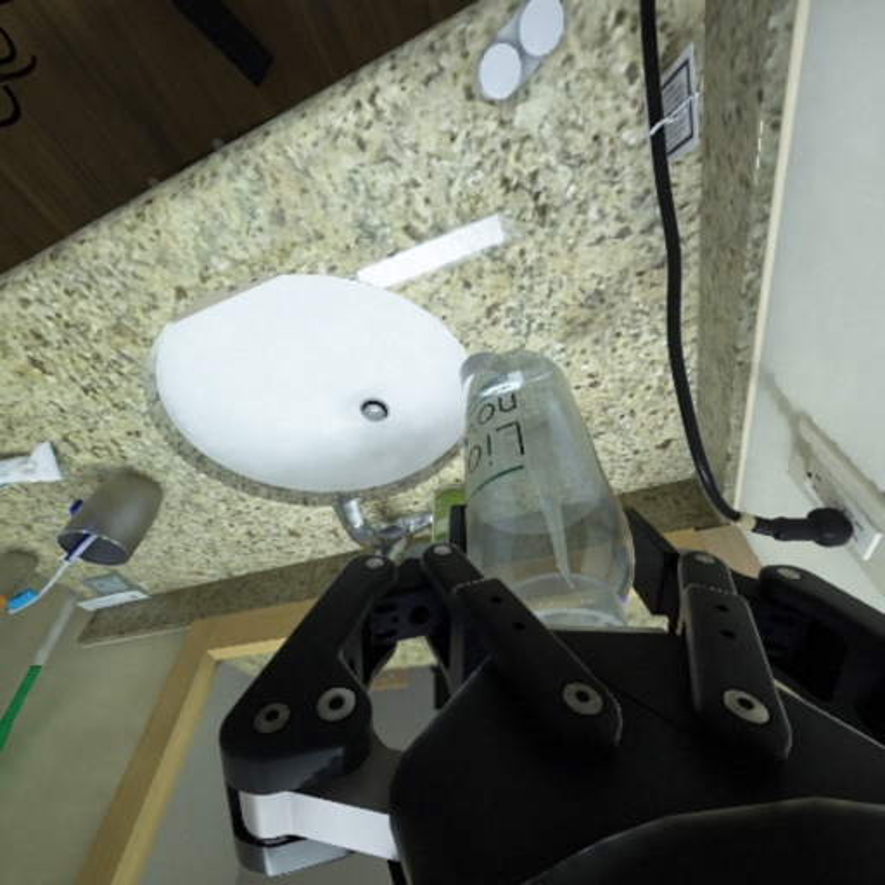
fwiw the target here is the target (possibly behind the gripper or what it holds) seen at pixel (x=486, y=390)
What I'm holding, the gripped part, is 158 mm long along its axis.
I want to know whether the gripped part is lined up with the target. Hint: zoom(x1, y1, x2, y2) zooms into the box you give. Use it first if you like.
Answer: zoom(310, 230, 640, 560)
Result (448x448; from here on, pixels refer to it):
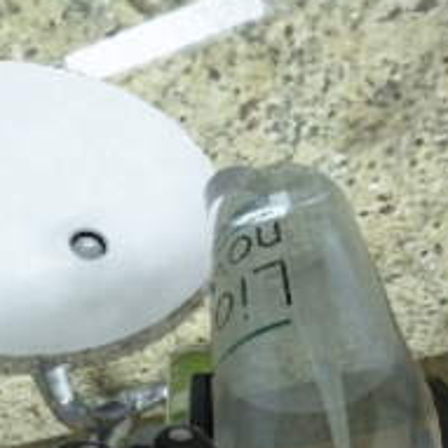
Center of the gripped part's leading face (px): (280, 220)
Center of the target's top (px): (240, 217)
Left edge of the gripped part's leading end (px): (216, 229)
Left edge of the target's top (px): (207, 222)
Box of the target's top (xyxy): [207, 189, 274, 243]
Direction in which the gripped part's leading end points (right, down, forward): [0.04, -0.62, 0.78]
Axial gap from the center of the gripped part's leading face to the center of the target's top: 0.0367 m
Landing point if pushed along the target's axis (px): (271, 172)
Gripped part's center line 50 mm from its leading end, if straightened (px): (296, 305)

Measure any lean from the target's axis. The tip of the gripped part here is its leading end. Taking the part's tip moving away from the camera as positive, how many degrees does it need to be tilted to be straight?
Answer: -6°

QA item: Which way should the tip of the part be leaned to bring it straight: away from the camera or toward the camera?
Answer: The tip should be leaned 6° toward the camera.

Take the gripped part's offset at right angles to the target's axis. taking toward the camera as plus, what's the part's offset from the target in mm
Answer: +22.9 mm

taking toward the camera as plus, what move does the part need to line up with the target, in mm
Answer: -22.9 mm

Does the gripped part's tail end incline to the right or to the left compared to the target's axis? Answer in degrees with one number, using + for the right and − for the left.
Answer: 0
